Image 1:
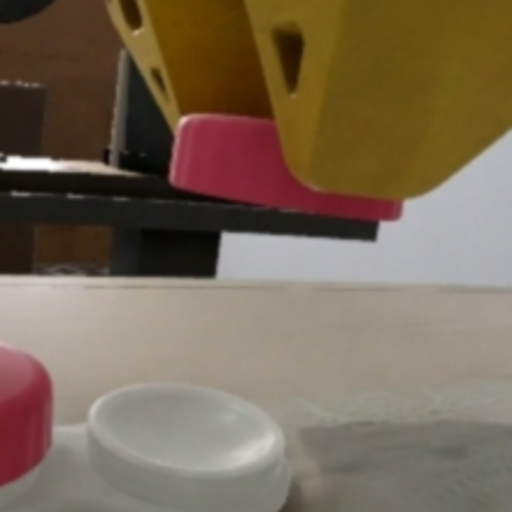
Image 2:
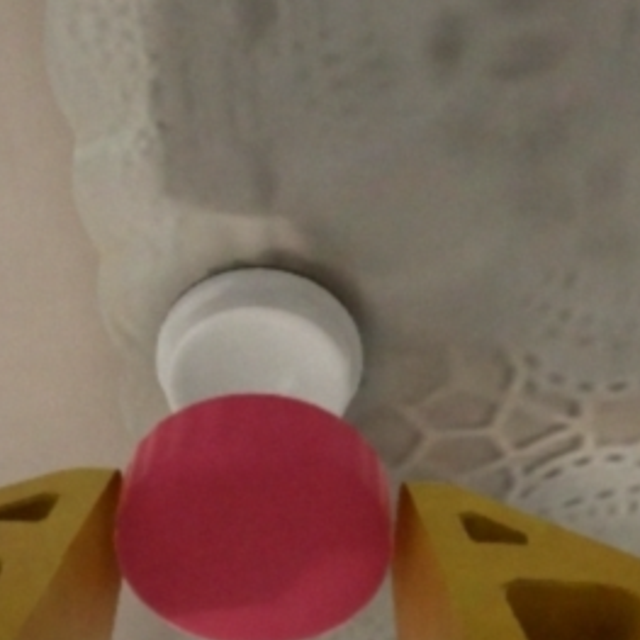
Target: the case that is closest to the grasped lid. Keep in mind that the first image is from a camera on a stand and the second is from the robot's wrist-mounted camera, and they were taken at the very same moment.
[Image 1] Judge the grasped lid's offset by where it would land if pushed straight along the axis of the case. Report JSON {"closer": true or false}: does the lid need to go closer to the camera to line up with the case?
{"closer": true}
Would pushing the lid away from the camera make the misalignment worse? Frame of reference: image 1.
Yes
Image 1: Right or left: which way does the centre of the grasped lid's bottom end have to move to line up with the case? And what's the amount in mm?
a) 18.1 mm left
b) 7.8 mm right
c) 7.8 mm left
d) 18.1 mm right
c
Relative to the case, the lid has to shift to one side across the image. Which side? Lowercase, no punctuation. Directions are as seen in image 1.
left
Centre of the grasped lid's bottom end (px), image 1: (285, 198)
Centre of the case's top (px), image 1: (187, 422)
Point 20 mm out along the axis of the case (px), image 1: (209, 274)
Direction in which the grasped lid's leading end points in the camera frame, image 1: [-0.10, 0.96, 0.27]
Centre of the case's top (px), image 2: (257, 387)
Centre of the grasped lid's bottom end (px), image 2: (256, 498)
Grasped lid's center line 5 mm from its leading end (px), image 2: (254, 533)
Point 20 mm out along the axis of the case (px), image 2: (250, 487)
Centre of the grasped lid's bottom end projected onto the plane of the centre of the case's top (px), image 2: (265, 339)
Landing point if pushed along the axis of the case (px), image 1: (247, 424)
